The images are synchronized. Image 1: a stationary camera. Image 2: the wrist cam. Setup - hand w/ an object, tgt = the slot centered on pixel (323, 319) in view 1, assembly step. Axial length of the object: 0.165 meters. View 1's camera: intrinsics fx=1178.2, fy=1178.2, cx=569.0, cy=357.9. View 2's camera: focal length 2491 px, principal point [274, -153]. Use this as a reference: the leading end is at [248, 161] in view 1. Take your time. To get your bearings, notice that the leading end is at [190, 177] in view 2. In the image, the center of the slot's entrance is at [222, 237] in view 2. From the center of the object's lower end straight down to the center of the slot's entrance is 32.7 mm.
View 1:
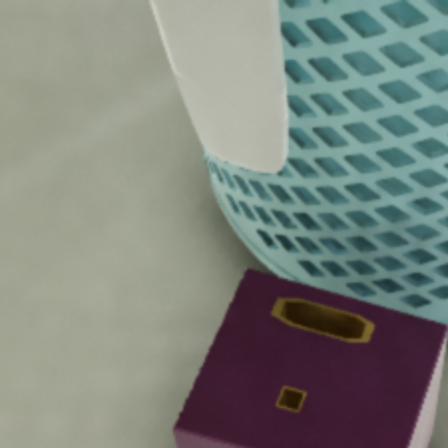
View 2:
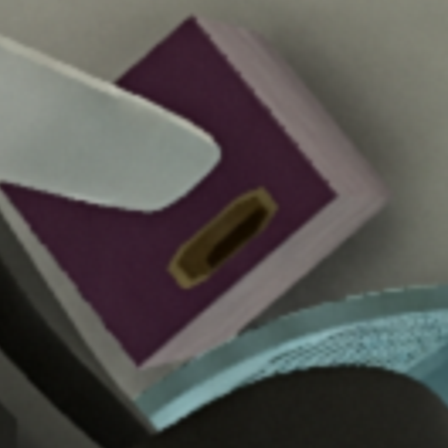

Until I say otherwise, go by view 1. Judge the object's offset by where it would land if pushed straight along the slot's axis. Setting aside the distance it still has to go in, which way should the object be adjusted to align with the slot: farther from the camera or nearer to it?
Nearer
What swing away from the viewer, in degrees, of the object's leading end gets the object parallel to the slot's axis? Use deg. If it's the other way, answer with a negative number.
-10
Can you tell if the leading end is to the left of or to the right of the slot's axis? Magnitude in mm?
7.9 mm left
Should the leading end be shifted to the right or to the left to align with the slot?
right
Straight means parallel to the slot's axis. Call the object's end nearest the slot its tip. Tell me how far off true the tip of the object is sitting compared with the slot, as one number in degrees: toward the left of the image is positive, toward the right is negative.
-3°
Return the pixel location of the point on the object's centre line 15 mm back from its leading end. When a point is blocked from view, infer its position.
[230, 89]
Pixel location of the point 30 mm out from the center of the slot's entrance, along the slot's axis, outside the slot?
[320, 185]
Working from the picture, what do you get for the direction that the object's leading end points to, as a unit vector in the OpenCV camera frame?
[-0.14, 0.33, 0.93]
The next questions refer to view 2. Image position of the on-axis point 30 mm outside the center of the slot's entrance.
[146, 242]
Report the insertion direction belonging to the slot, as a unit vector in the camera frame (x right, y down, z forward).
[0.23, 0.14, 0.96]
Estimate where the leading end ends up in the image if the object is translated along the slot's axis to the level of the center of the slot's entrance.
[268, 180]
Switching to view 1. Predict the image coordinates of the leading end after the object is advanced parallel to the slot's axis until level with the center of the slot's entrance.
[263, 313]
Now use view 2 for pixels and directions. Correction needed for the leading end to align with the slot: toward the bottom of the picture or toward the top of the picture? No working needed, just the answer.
down
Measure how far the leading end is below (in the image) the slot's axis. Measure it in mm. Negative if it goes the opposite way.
-6.3
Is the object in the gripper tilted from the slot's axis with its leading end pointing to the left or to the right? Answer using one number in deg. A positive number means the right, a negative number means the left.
7
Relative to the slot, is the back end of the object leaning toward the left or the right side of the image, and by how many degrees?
Toward the left side, 7 degrees
